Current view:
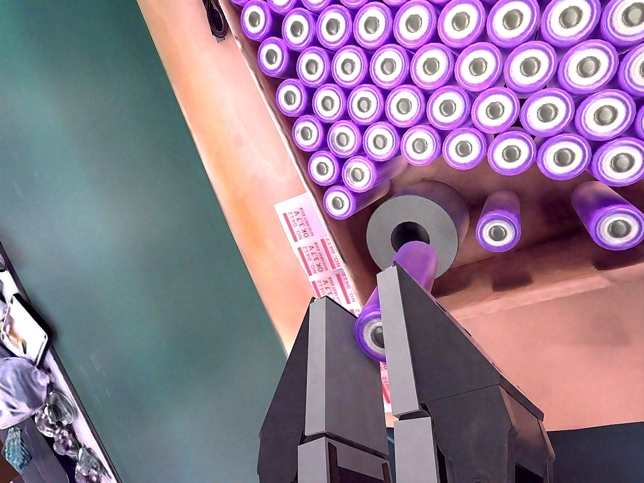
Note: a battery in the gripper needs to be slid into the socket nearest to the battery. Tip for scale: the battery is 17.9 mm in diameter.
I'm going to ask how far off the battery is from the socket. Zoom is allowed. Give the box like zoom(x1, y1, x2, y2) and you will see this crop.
zoom(380, 180, 510, 310)
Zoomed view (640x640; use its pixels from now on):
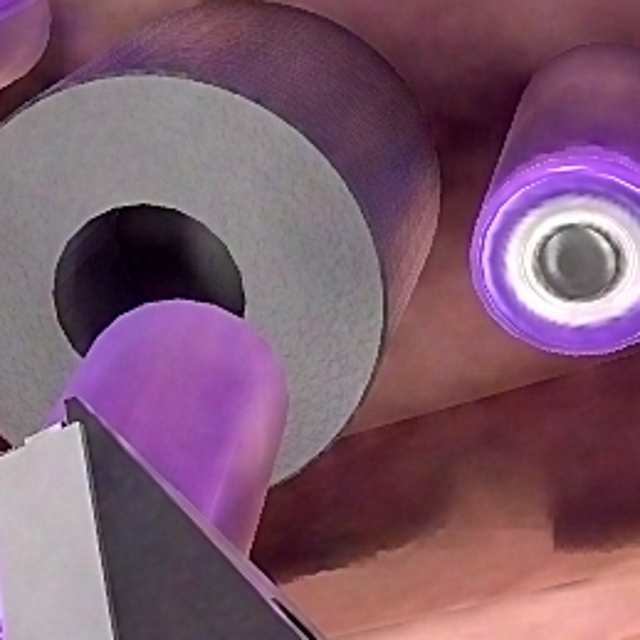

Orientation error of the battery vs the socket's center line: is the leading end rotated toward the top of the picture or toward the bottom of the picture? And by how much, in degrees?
0°

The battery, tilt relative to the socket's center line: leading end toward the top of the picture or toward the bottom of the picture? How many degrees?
0°

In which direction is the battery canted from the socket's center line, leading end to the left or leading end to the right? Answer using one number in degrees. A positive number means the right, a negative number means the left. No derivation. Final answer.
-4

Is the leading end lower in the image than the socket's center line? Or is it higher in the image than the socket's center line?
higher

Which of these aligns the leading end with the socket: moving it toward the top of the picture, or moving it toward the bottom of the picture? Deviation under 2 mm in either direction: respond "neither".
down

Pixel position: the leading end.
(184, 393)

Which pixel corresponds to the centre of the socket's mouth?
(147, 298)

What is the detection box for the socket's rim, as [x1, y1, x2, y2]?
[53, 205, 244, 388]

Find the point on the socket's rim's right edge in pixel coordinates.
(245, 311)

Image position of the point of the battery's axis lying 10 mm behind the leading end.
(166, 434)

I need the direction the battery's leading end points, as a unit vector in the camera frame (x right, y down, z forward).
[0.37, -0.30, 0.88]

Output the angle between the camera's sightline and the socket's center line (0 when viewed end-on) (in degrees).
22

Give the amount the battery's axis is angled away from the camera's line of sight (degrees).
22

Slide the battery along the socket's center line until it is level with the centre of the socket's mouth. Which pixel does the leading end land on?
(255, 288)

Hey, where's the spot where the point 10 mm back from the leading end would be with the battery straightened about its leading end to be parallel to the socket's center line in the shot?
(157, 432)

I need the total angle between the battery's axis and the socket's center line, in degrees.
4
